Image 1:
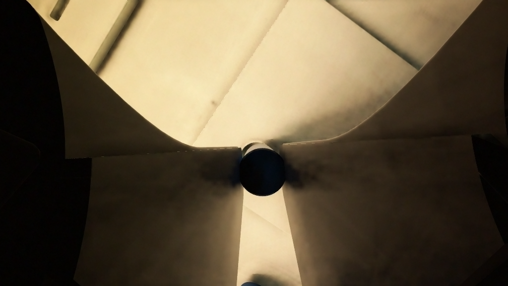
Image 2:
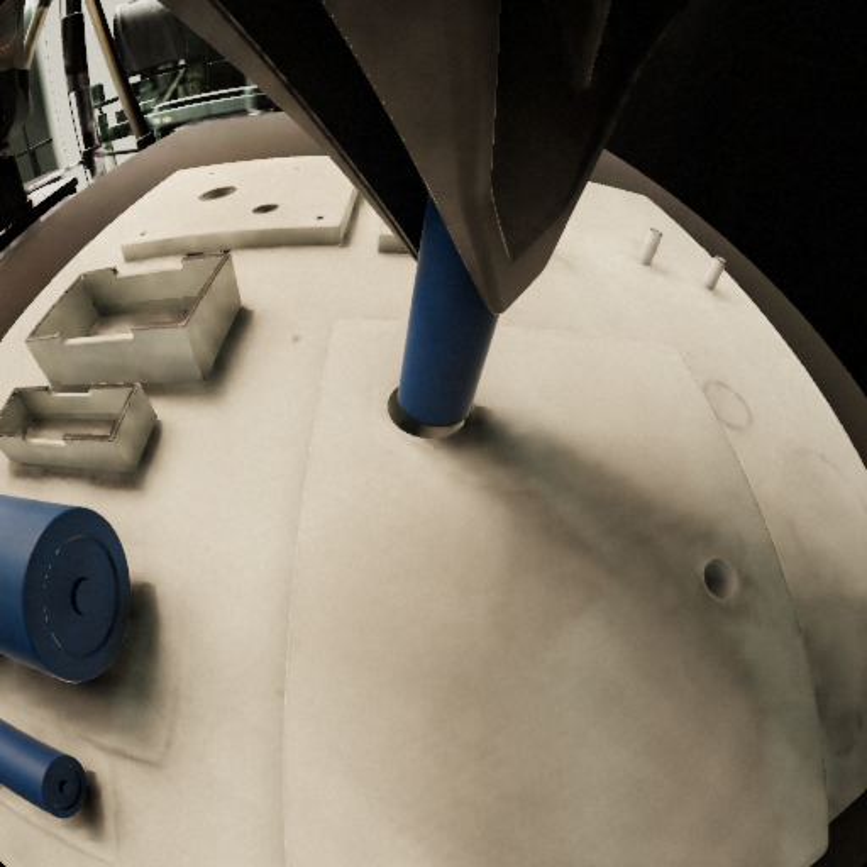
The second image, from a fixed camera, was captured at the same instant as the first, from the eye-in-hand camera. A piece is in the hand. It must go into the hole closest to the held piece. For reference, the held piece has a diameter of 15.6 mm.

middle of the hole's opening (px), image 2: (427, 406)
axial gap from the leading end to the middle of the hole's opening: 2.7 mm
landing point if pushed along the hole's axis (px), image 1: (259, 158)
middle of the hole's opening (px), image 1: (256, 158)
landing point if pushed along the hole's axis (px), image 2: (432, 410)
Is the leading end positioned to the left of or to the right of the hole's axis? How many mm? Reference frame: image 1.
right, 1.5 mm
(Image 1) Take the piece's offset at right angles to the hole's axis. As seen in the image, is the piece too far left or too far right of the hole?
Too far right
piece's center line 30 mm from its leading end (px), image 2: (463, 272)
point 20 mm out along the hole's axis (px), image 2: (436, 333)
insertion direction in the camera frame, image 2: [-0.09, 0.62, 0.78]
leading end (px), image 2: (434, 401)
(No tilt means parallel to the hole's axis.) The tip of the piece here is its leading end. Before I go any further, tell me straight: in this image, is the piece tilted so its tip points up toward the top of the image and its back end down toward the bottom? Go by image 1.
No
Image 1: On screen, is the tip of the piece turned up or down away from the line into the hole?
down
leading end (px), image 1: (259, 159)
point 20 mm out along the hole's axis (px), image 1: (257, 167)
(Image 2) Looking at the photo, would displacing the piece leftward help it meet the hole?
Yes
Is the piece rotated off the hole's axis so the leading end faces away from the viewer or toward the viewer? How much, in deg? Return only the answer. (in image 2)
toward, 5°
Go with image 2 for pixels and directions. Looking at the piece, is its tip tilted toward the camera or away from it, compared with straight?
toward
